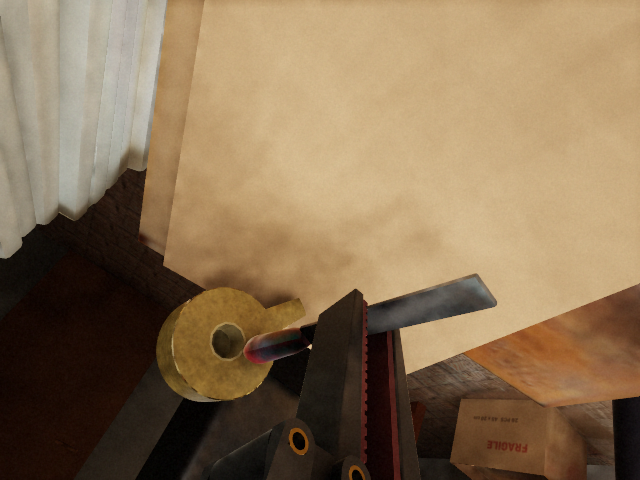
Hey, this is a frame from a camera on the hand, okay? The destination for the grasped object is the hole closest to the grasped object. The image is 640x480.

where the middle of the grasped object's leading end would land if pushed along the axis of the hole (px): [249, 352]
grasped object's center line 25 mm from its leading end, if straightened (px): [270, 346]
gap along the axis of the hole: 1.1 mm
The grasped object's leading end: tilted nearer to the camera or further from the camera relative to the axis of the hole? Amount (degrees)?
1 deg nearer
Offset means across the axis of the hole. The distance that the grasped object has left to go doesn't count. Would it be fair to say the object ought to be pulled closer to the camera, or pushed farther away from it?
pulled
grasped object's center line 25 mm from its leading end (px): [271, 346]
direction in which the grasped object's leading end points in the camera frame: [-0.59, 0.32, 0.74]
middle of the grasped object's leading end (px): [250, 351]
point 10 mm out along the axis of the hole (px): [235, 338]
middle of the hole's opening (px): [228, 341]
